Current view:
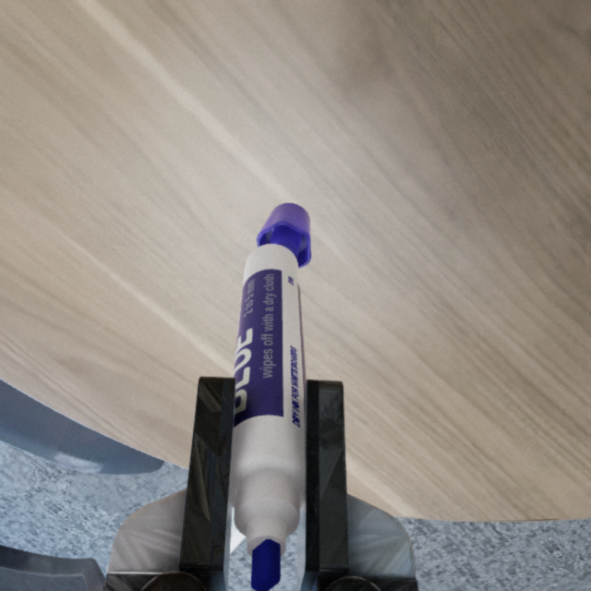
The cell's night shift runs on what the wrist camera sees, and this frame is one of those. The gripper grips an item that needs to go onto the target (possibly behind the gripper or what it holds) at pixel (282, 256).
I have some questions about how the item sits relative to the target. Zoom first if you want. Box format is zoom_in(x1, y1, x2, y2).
zoom_in(210, 220, 330, 340)
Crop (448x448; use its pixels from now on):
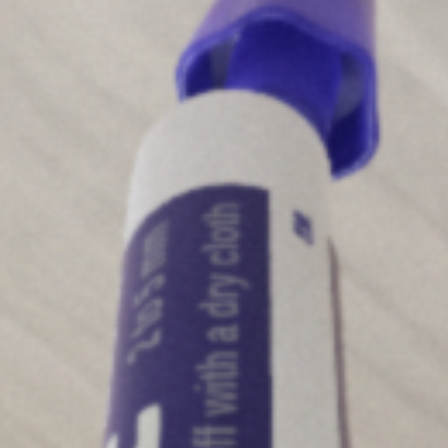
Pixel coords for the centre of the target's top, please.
[271, 137]
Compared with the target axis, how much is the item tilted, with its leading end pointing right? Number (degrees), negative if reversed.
-6
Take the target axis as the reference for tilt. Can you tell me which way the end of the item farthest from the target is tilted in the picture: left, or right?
Right
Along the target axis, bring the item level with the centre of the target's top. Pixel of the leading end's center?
[242, 139]
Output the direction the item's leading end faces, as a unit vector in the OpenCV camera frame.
[-0.02, -0.51, 0.86]
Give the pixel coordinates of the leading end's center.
[232, 177]
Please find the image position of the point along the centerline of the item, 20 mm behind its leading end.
[230, 296]
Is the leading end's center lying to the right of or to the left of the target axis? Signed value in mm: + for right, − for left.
-2.5
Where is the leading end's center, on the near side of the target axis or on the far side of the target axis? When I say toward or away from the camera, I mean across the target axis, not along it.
Far side
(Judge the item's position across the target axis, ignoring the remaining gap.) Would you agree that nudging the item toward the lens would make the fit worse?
No
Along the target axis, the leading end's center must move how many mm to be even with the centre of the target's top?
7.4 mm
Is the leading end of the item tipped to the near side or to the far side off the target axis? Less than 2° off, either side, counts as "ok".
ok
